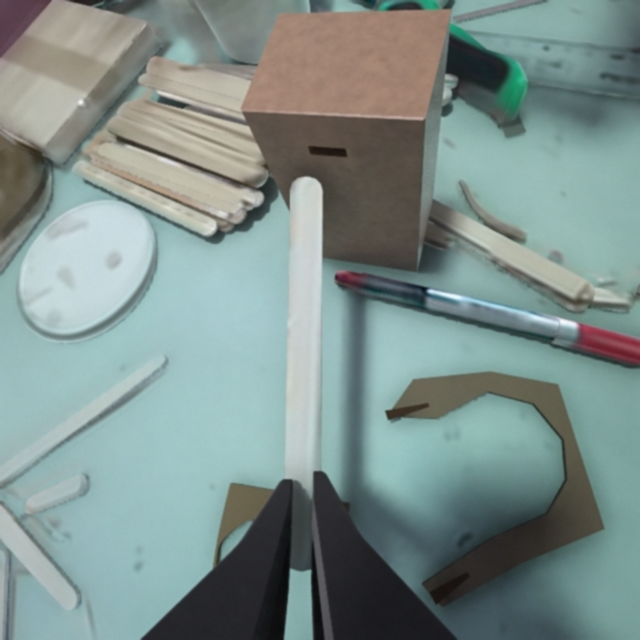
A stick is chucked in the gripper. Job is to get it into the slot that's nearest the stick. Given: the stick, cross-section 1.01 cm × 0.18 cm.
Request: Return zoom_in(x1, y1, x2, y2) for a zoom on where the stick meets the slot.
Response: zoom_in(210, 120, 380, 290)
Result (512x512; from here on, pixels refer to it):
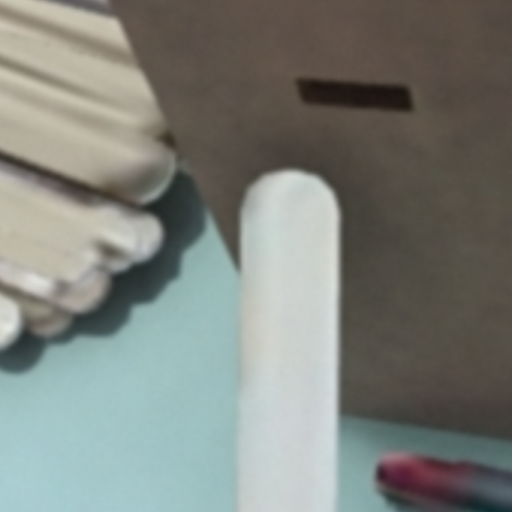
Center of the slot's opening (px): (354, 95)
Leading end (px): (290, 174)
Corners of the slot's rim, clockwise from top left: (294, 77), (409, 86), (414, 112), (302, 103)
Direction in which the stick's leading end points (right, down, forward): [0.01, -0.98, 0.18]
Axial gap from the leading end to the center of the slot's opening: 5 mm
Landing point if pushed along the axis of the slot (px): (304, 132)

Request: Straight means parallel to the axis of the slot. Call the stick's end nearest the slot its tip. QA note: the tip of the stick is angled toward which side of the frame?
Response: Left

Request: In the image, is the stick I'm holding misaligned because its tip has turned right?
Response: No

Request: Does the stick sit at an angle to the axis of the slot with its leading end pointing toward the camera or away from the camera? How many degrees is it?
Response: Toward, 3°

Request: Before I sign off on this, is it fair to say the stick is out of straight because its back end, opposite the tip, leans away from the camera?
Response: Yes

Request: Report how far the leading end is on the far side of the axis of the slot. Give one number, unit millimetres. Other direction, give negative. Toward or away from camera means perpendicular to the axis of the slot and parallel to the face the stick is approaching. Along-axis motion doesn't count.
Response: 8

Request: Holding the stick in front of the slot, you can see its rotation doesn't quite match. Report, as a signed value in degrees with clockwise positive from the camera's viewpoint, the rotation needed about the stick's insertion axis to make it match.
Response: -14 degrees

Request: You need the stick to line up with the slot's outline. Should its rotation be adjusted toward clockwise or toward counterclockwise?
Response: It should be adjusted toward counterclockwise.
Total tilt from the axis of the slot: 16°
